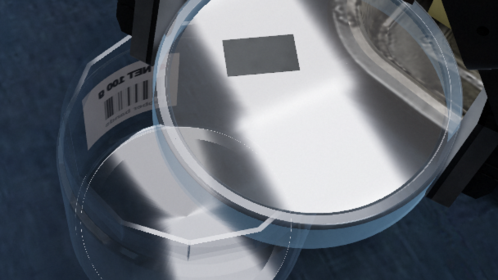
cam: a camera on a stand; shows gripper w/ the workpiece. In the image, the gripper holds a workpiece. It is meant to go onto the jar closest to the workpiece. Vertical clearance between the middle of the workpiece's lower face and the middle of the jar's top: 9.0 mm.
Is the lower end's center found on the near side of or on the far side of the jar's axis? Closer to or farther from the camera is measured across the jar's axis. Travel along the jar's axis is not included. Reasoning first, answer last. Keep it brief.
Lower end at (300, 107), jar at (194, 123)
Gap along the axis ≈ 9.0 mm
Pushed straight on, it lands at (295, 124)
Its miss has a component of 18.3 px to the far side
Scale that way ≈ 2.92 px/mm
Offset = 18.3 / 2.92 = 6.3 mm
Final answer: Far side
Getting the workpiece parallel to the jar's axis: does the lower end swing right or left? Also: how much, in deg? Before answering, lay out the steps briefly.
Lower end at (300, 107)
10 mm back along its center line: (305, 90)
If it were straight, that would be at (306, 88)
The difference has a component of 0.3 px left
At about 3.7 px/mm, that's 0.3 / 3.7 = 0.1 mm
Its top leans asin(0.1 / 10) = 1° that way, so its lower end points right
Final answer: Left, 1 degree
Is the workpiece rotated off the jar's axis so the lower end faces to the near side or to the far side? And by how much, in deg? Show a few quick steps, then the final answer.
If it were straight, the workpiece would be seen about 34° from end-on
It's seen about 29° from end-on
Its top leans 34 - 29 = 5° to the near side, so its lower end points to the far side
Final answer: Far side, 5 degrees
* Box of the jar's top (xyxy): [63, 19, 324, 243]
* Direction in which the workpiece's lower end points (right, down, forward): [-0.01, 0.39, 0.92]
